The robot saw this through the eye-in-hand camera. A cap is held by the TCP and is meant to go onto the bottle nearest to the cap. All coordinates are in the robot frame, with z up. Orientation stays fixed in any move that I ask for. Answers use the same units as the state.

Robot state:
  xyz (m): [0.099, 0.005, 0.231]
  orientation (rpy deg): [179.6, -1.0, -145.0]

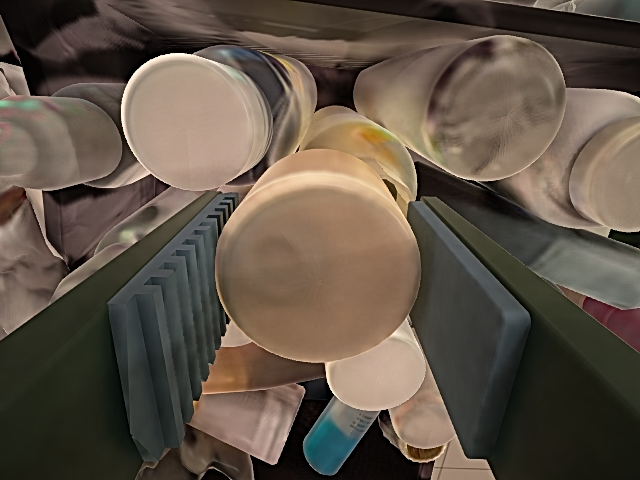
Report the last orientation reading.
[179.6, -1.0, -145.0]
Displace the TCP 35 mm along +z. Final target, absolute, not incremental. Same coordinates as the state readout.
[0.099, 0.005, 0.266]
